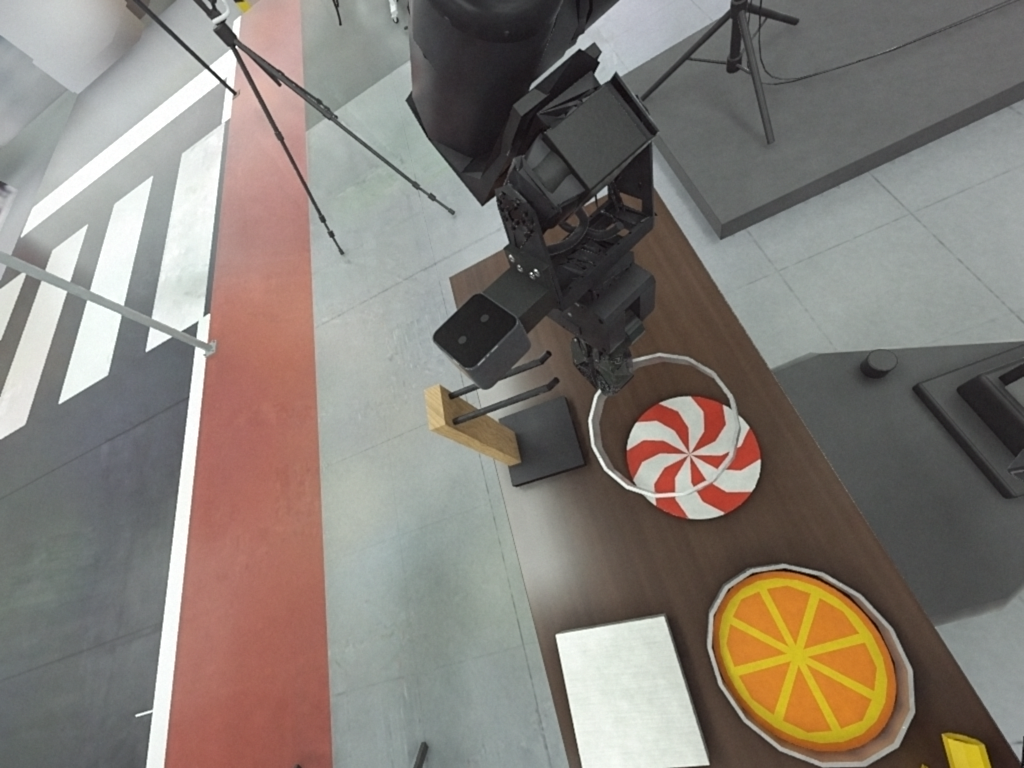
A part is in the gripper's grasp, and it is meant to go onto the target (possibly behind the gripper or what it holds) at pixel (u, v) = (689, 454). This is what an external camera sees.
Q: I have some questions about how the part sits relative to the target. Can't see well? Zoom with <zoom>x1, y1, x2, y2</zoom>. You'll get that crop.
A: <zoom>490, 300, 830, 640</zoom>
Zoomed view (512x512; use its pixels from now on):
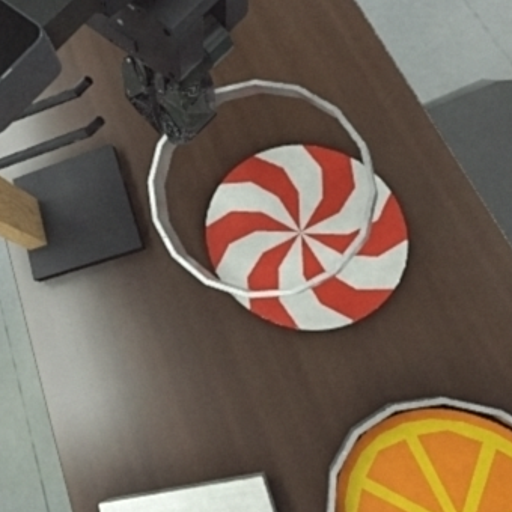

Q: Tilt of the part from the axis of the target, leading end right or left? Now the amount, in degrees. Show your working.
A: Leading end at x=259, y=189
20 mm back along its center line: x=252, y=186
If it were straight, that would be at x=257, y=181
The difference has a component of 5.5 px left
At about 1.59 px/mm, that's 5.5 / 1.59 = 3.5 mm
Its top leans asin(3.5 / 20) = 10° that way, so its leading end points right
So: right, 10°

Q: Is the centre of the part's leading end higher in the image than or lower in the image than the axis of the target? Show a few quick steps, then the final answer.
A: Leading end at x=259, y=189, target at x=300, y=232
Gap along the axis ≈ 39.5 mm
Pushed straight on, it lands at x=263, y=203
Its miss has a component of 32.7 px up in the image
Scale that way ≈ 1.36 px/mm
Offset = 32.7 / 1.36 = 24.0 mm
So: higher

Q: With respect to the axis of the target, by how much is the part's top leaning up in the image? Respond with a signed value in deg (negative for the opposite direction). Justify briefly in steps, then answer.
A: Leading end at x=259, y=189
20 mm back along its center line: x=252, y=186
If it were straight, that would be at x=257, y=181
The difference has a component of 3.7 px down in the image
At about 1.47 px/mm, that's 3.7 / 1.47 = 2.5 mm
Its top leans asin(2.5 / 20) = 7° that way, so its leading end points up in the image
So: -7

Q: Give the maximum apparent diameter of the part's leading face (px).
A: 218 px

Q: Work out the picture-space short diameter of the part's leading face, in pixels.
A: 204 px

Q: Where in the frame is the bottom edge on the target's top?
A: x=316, y=329

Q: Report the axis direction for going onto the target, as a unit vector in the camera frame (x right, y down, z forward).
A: [0.38, 0.34, 0.86]

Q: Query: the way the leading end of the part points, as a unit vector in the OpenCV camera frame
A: [0.53, 0.19, 0.82]
